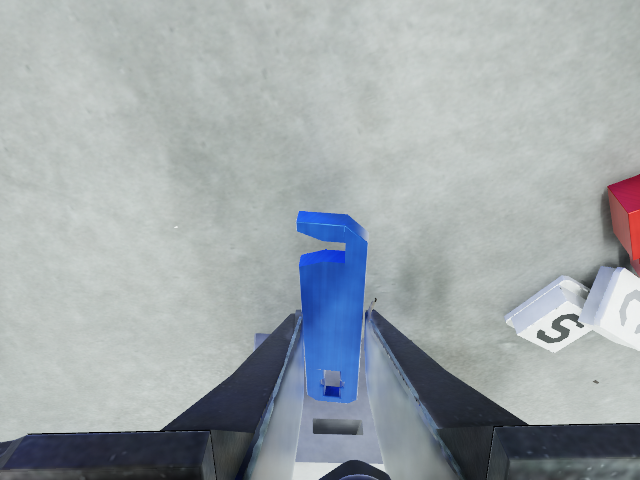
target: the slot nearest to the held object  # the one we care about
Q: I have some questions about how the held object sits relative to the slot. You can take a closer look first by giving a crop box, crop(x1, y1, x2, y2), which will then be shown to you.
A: crop(250, 260, 450, 460)
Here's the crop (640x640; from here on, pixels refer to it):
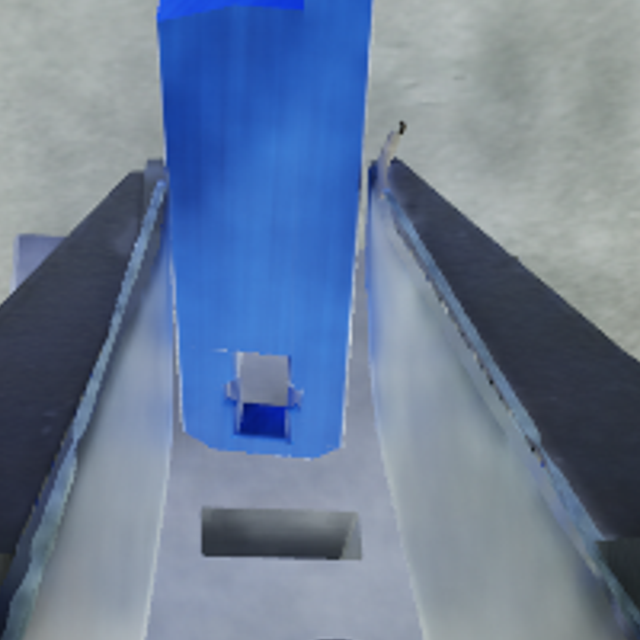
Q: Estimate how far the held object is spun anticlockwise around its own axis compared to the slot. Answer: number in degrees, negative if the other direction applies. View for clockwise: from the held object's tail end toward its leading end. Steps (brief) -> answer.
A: Across its leading end, its midline runs from (200, 431) to (328, 444)
Matched to the slot, that would run from (199, 439) to (328, 435)
So it's rolled about 9° clockwise
So: -9
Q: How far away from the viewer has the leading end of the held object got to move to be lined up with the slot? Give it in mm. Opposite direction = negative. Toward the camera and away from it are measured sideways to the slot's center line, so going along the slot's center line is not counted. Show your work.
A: Leading end at (263, 437), slot at (281, 533)
Gap along the axis ≈ 19.4 mm
Pushed straight in, it lands at (242, 531)
Its miss has a component of 9.4 px toward the viewer
Scale that way ≈ 8.51 px/mm
Offset = 9.4 / 8.51 = 1.1 mm
So: 1.1
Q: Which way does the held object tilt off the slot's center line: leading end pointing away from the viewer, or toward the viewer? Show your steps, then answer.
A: If it were straight, the held object would be seen about 32° from end-on
It's seen about 29° from end-on
Its tail end leans 32 - 29 = 3° toward the viewer, so its leading end points away from the viewer
So: away
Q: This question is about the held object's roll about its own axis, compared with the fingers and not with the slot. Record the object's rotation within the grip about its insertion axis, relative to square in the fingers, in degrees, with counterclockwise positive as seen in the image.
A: -8°
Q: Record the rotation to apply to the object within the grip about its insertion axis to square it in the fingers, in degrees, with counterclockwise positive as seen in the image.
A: +8°
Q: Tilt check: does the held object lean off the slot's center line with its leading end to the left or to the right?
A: right
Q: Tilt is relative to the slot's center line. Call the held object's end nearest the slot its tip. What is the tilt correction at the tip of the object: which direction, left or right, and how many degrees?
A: Left, 6°
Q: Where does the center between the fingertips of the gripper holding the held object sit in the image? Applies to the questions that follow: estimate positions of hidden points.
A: (264, 221)
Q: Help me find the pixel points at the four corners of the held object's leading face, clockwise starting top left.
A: (202, 413), (329, 426), (326, 462), (197, 449)
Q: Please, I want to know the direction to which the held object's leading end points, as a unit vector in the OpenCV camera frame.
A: [0.02, 0.72, 0.69]
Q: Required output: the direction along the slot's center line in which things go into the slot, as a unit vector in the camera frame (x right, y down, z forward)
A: [-0.11, 0.74, 0.67]
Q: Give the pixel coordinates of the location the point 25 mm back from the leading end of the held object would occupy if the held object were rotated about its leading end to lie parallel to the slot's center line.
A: (297, 291)
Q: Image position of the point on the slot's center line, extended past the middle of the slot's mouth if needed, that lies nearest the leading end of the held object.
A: (306, 439)
